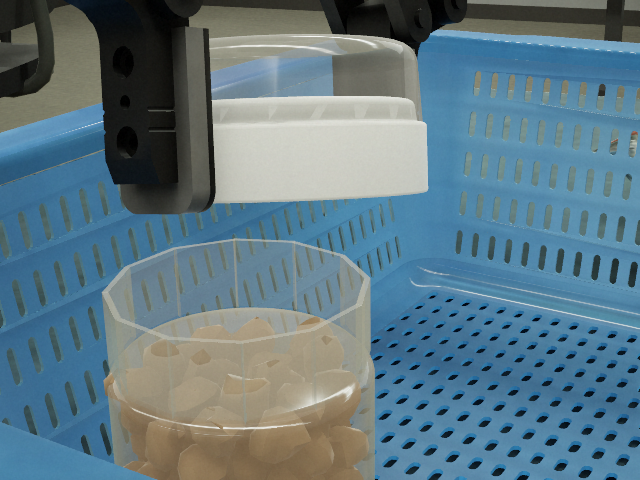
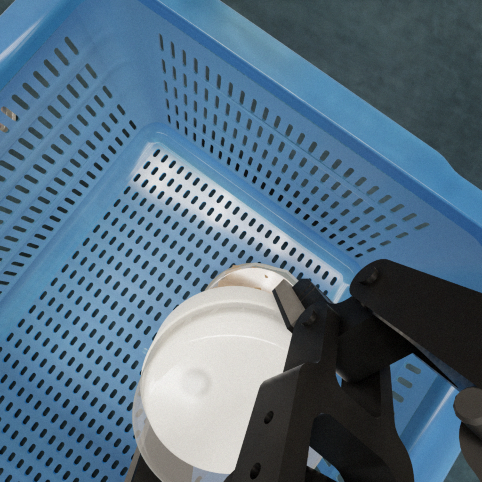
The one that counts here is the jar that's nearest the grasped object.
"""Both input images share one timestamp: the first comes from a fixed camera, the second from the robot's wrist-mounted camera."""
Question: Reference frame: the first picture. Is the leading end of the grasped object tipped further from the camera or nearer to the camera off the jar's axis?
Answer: nearer
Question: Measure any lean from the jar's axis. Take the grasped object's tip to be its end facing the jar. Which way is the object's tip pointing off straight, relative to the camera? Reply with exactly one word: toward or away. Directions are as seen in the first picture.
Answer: toward
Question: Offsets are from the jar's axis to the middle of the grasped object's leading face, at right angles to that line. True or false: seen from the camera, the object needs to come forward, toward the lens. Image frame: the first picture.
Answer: True
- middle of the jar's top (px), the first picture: x=237, y=284
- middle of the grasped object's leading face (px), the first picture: x=283, y=195
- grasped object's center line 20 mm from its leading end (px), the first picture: x=280, y=110
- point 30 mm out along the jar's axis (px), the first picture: x=231, y=160
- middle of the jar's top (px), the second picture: x=257, y=327
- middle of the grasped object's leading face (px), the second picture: x=233, y=364
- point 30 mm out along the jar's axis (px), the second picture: x=264, y=340
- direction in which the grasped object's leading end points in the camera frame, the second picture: [-0.03, -0.17, 0.99]
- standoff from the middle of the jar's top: 17 mm
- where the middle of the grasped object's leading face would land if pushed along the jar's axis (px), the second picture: x=233, y=354
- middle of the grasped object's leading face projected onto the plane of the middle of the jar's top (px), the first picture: x=285, y=263
